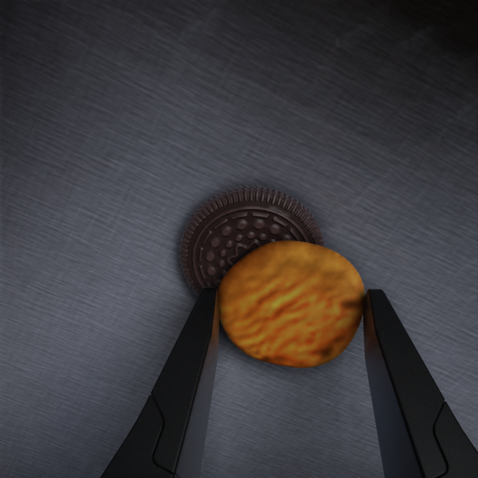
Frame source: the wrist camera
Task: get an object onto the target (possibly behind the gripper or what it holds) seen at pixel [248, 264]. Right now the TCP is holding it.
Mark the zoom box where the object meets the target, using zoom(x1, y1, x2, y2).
zoom(160, 120, 450, 410)
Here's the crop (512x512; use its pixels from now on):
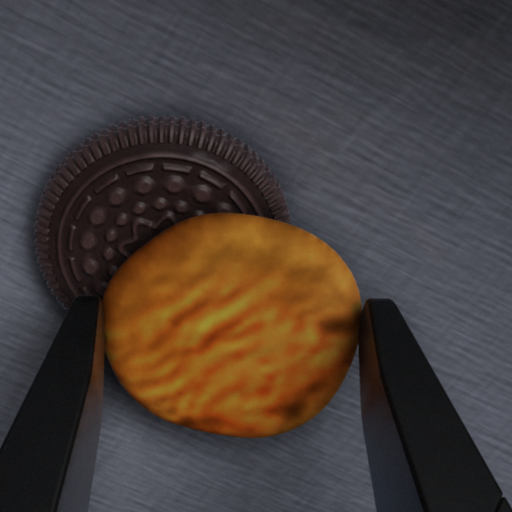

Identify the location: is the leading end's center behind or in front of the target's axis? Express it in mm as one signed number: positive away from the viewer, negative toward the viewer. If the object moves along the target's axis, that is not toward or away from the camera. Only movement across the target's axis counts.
12.7

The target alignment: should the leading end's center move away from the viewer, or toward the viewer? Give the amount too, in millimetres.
12.7 mm toward
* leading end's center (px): (230, 321)
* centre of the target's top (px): (156, 255)
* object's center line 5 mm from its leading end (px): (231, 338)
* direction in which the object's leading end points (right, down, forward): [0.06, -0.44, 0.90]

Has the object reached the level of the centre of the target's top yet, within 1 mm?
yes
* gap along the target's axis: 1.0 mm
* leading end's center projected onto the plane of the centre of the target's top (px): (230, 318)
